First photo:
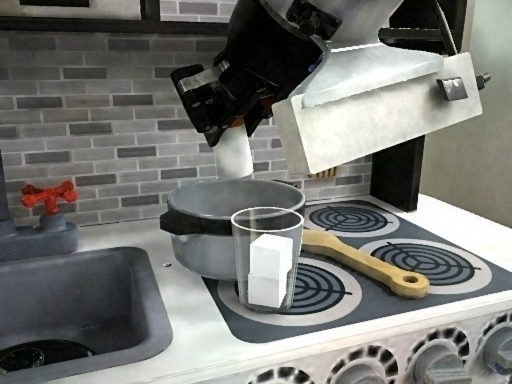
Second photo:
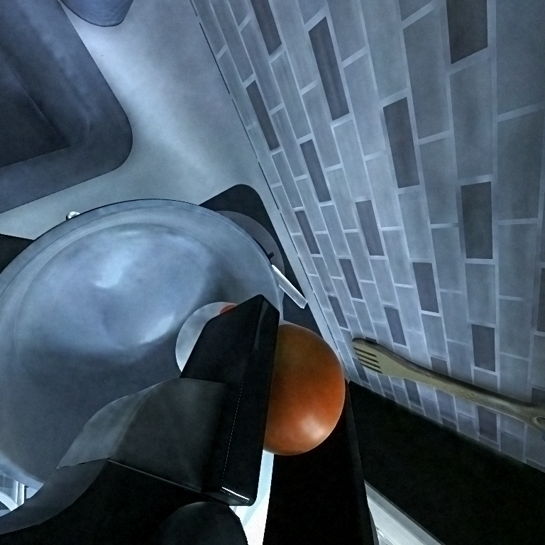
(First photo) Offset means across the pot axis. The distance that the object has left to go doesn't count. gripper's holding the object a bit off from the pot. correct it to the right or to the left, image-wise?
to the right

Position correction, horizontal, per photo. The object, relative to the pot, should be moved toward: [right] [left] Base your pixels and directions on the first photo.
Right

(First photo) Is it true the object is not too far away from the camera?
No

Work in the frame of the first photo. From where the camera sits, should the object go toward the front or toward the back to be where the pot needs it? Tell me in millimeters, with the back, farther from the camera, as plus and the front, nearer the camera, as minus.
-9.9 mm

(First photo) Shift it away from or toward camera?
Toward

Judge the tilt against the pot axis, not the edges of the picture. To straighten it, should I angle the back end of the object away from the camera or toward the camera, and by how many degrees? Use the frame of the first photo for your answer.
Away from the camera, 4 degrees

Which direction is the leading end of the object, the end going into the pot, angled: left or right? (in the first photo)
right

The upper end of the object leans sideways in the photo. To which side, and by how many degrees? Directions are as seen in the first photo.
Left, 7°
